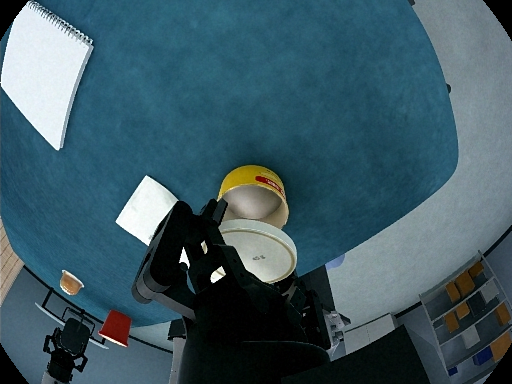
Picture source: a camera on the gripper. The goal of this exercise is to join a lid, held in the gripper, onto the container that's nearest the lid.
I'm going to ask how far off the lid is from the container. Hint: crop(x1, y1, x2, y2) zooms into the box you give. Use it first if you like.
crop(140, 170, 310, 340)
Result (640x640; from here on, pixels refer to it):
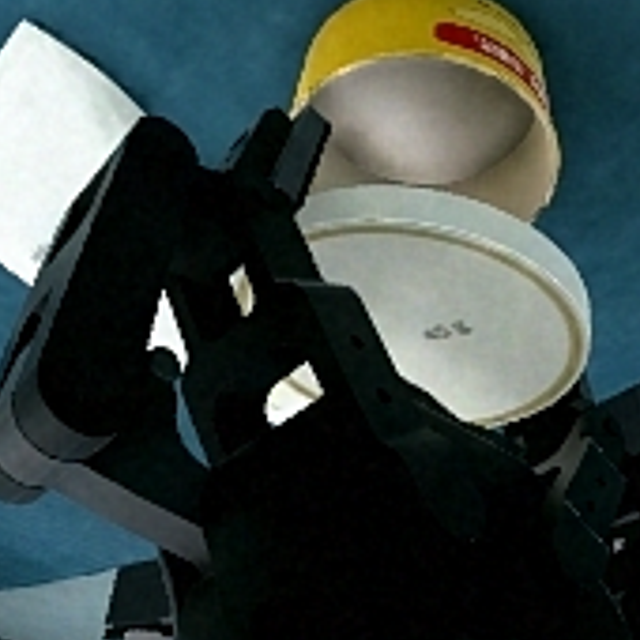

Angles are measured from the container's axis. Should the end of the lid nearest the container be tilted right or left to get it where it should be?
left

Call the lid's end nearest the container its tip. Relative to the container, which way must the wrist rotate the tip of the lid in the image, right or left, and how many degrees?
Left, 5.6 degrees

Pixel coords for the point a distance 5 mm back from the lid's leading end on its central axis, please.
(407, 330)

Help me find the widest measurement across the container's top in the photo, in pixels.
280

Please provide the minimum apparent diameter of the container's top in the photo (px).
212

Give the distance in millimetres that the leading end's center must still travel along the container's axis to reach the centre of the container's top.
44.6 mm

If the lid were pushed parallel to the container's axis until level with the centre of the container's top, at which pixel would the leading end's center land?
(418, 175)

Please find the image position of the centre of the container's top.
(418, 171)

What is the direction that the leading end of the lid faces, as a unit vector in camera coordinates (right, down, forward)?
[0.11, -0.58, 0.80]

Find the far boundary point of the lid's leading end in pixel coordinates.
(407, 399)

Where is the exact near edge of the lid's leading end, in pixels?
(416, 186)

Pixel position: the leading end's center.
(411, 312)

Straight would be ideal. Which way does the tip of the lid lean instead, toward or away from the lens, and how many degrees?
Toward the lens, 1.9°

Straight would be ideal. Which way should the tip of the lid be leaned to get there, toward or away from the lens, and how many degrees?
Away from the lens, 1.9°
